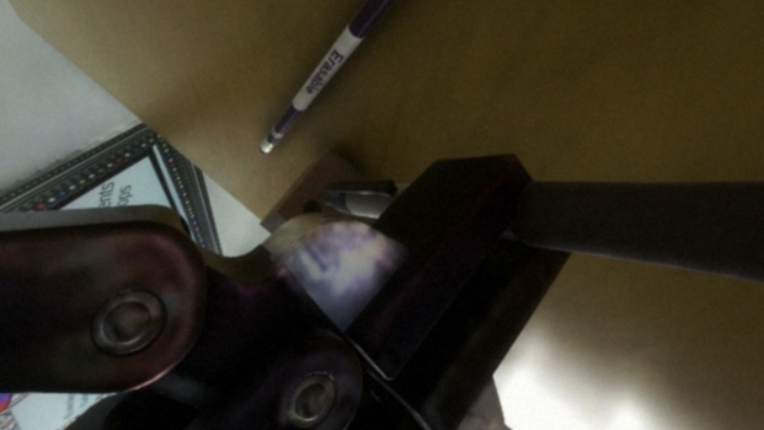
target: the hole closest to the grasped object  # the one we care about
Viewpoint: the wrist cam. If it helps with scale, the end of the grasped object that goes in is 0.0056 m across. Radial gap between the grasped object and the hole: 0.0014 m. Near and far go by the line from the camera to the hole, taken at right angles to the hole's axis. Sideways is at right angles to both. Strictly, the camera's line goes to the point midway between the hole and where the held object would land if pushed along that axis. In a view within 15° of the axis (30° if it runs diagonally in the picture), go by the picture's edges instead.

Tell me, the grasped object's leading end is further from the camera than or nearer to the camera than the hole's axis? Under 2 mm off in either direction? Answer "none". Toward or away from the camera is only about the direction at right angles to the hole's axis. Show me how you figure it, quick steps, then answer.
Leading end at [329, 197], hole at [312, 209]
Gap along the axis ≈ 33.7 mm
Pushed straight in, it lands at [298, 214]
Its miss has a component of 14.6 px nearer to the camera
Scale that way ≈ 2.16 px/mm
Offset = 14.6 / 2.16 = 6.8 mm
So: nearer

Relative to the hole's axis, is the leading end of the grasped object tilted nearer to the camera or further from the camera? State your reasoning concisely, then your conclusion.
Leading end at [329, 197]
50 mm back along its center line: [407, 202]
If it were straight, that would be at [406, 152]
The difference has a component of 20.1 px nearer to the camera
At about 3.16 px/mm, that's 20.1 / 3.16 = 6.4 mm
Its rear end leans asin(6.4 / 50) = 7° that way, so its leading end points further from the camera
So: further

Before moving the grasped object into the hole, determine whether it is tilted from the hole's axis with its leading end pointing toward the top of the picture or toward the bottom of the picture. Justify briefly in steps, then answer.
Leading end at [329, 197]
50 mm back along its center line: [407, 202]
If it were straight, that would be at [406, 152]
The difference has a component of 44.0 px toward the bottom of the picture
At about 4.05 px/mm, that's 44.0 / 4.05 = 10.9 mm
Its rear end leans asin(10.9 / 50) = 13° that way, so its leading end points toward the top of the picture
So: up

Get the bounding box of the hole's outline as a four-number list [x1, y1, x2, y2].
[303, 199, 320, 218]

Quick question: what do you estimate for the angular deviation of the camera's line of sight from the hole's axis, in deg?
24°

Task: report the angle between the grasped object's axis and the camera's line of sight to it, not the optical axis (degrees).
23°

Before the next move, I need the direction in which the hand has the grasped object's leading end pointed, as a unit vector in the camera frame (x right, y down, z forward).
[-0.46, 0.12, 0.88]

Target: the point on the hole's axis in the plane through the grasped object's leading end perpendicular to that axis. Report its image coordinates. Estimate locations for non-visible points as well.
[344, 191]
